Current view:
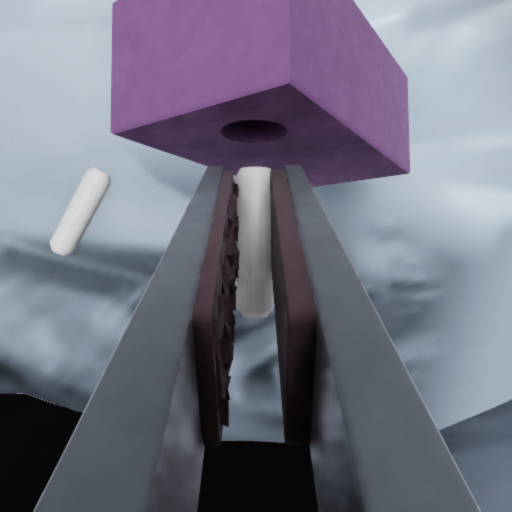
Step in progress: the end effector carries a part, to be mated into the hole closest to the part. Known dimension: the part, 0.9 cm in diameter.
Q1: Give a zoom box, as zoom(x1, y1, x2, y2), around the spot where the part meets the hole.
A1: zoom(160, 110, 390, 340)
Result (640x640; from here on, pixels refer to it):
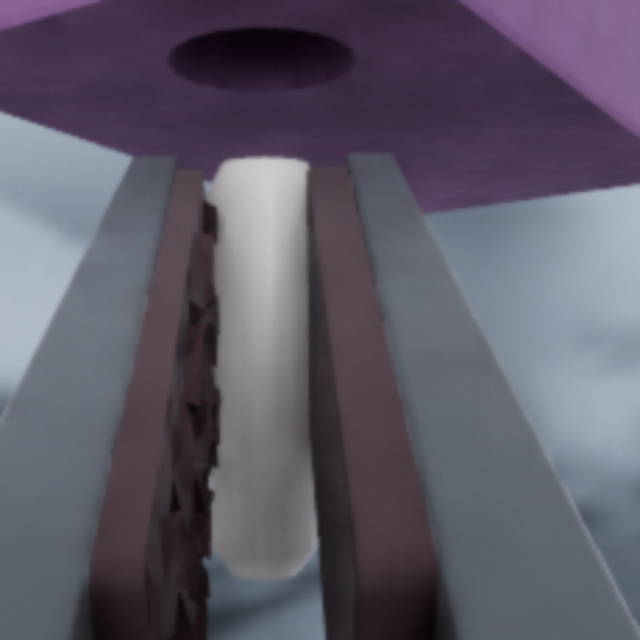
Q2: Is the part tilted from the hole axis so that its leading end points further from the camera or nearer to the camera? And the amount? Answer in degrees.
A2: nearer, 7°
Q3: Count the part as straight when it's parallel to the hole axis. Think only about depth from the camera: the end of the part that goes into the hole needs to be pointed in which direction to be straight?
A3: Away from the camera
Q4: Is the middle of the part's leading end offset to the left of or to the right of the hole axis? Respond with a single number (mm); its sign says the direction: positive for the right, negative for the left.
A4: 0.2
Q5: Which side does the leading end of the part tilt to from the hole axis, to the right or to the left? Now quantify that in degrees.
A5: 0°
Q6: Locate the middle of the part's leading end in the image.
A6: (264, 157)
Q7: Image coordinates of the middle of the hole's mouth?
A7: (261, 62)
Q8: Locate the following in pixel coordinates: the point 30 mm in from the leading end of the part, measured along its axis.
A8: (264, 539)
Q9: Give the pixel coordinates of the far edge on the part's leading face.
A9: (264, 164)
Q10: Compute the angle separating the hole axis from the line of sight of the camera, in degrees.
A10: 71°
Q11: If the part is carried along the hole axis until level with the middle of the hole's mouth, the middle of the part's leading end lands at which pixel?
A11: (264, 62)
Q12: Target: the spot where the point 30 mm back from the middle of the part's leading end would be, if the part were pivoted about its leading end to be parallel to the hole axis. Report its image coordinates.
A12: (266, 544)
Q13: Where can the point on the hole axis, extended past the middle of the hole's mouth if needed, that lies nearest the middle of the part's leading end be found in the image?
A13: (262, 157)
